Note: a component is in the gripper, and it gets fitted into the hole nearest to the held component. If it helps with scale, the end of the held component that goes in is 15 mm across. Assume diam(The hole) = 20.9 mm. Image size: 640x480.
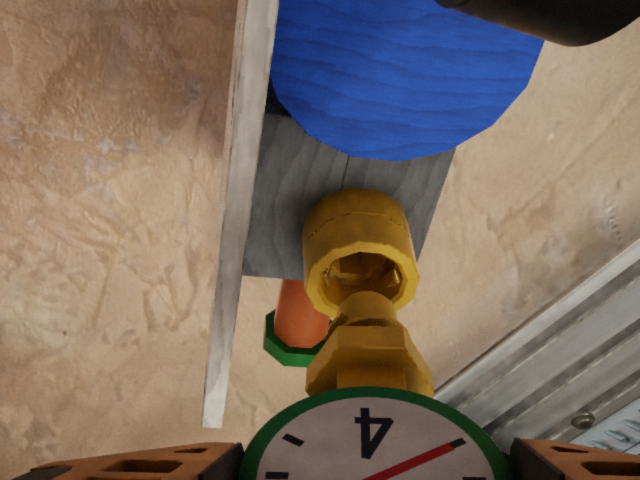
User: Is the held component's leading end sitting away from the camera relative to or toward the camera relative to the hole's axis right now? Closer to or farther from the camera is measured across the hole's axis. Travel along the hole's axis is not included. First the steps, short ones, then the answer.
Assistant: Leading end at [366, 312], hole at [362, 285]
Gap along the axis ≈ 11.5 mm
Pushed straight in, it lands at [362, 280]
Its miss has a component of 4.9 px toward the camera
Scale that way ≈ 2.75 px/mm
Offset = 4.9 / 2.75 = 1.8 mm
So: toward

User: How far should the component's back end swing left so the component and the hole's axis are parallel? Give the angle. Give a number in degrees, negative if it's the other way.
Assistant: -3

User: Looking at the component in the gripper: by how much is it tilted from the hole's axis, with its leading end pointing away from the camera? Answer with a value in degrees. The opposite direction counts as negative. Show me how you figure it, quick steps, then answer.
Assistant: If it were straight, the component would be seen about 47° from end-on
It's seen about 36° from end-on
Its back end leans 47 - 36 = 11° toward the camera, so its leading end points away from the camera
So: 11

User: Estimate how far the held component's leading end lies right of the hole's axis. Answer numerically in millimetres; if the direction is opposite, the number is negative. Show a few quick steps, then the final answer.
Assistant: Leading end at [366, 312], hole at [362, 285]
Gap along the axis ≈ 11.5 mm
Pushed straight in, it lands at [362, 280]
Its miss has a component of 0.7 px right
Scale that way ≈ 3.88 px/mm
Offset = 0.7 / 3.88 = 0.2 mm
So: 0.2

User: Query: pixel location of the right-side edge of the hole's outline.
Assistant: [404, 279]

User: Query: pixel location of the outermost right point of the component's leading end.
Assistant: [396, 310]

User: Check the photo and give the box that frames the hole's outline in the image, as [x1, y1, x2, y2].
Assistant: [320, 253, 404, 314]

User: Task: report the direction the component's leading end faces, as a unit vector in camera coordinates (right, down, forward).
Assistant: [0.03, -0.50, 0.87]

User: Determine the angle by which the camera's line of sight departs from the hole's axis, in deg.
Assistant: 45 deg

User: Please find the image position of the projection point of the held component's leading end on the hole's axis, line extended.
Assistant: [366, 317]
